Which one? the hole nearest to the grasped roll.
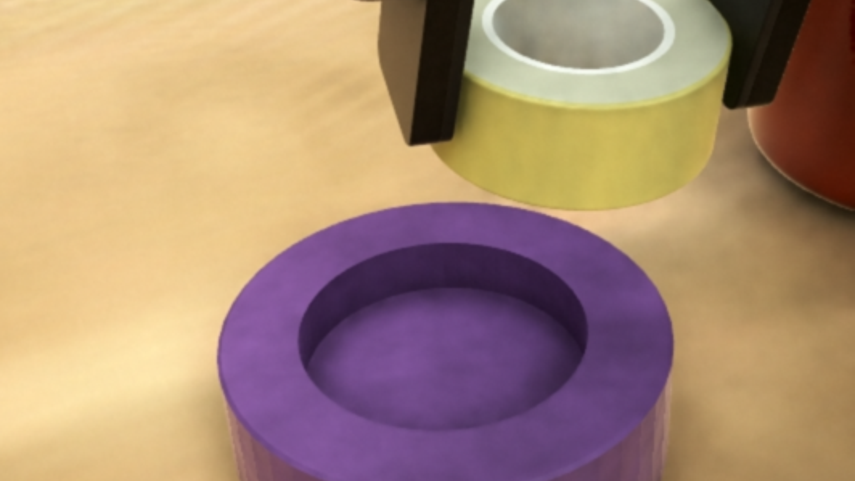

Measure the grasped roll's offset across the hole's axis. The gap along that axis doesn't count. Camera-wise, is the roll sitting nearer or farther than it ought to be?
nearer
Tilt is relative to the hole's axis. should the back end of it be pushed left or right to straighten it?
left
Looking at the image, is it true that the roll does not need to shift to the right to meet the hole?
Yes
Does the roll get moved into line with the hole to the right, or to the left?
left
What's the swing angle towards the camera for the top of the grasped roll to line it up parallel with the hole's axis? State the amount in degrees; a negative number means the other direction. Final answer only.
-2
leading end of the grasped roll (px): (566, 125)
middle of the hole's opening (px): (441, 328)
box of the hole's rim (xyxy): [298, 243, 587, 430]
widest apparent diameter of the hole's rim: 289 px
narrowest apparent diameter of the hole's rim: 187 px
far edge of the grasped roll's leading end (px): (559, 51)
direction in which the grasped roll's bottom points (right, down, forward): [0.01, 0.80, 0.61]
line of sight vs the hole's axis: 50°
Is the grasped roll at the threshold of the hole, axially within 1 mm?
no
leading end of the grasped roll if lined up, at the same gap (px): (428, 126)
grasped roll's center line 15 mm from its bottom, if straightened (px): (566, 40)
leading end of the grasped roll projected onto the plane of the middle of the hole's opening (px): (566, 331)
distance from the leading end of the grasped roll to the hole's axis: 21.7 mm
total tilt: 5°
